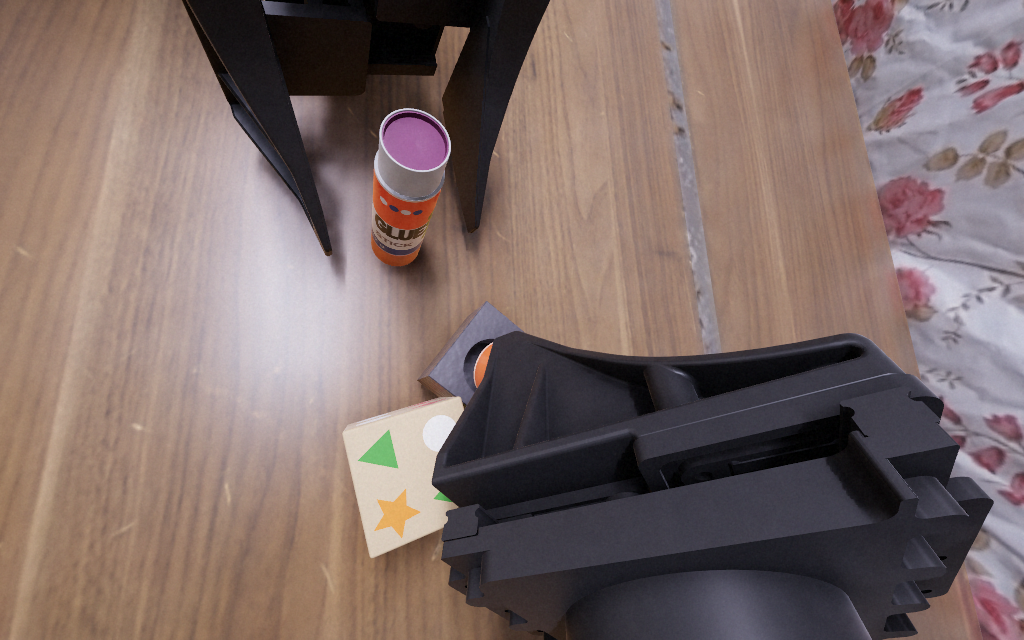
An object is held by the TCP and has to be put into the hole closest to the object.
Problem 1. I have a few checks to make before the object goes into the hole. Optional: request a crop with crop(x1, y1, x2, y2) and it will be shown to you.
crop(430, 300, 550, 420)
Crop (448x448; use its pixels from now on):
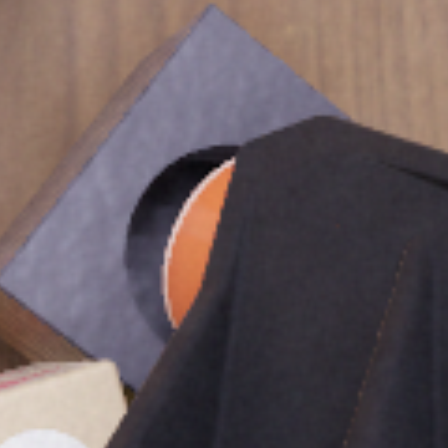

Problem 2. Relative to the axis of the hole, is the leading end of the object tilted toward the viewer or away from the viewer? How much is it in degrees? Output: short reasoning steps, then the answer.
Leading end at (253, 257)
10 mm back along its center line: (305, 279)
If it were straight, that would be at (280, 250)
The difference has a component of 20.8 px away from the viewer
At about 7.95 px/mm, that's 20.8 / 7.95 = 2.6 mm
Its back end leans asin(2.6 / 10) = 15° that way, so its leading end points toward the viewer
=> 15° toward

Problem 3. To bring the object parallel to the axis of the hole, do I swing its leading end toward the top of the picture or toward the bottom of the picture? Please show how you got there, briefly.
Leading end at (253, 257)
10 mm back along its center line: (305, 279)
If it were straight, that would be at (280, 250)
The difference has a component of 34.6 px toward the bottom of the picture
At about 8.54 px/mm, that's 34.6 / 8.54 = 4.1 mm
Its back end leans asin(4.1 / 10) = 24° that way, so its leading end points toward the top of the picture
=> down

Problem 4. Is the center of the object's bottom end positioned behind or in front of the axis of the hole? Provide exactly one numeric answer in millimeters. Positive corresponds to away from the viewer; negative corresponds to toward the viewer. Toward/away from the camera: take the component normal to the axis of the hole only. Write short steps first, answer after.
Leading end at (253, 257), hole at (234, 255)
Gap along the axis ≈ 8.3 mm
Pushed straight in, it lands at (233, 261)
Its miss has a component of 2.3 px toward the viewer
Scale that way ≈ 7.38 px/mm
Offset = 2.3 / 7.38 = 0.3 mm
=> -0.3
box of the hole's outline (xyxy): [125, 145, 336, 368]
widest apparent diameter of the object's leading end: 223 px
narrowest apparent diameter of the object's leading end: 164 px
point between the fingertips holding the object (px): (338, 204)
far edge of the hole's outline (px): (334, 230)
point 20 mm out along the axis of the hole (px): (286, 241)
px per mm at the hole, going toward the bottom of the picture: 7.8
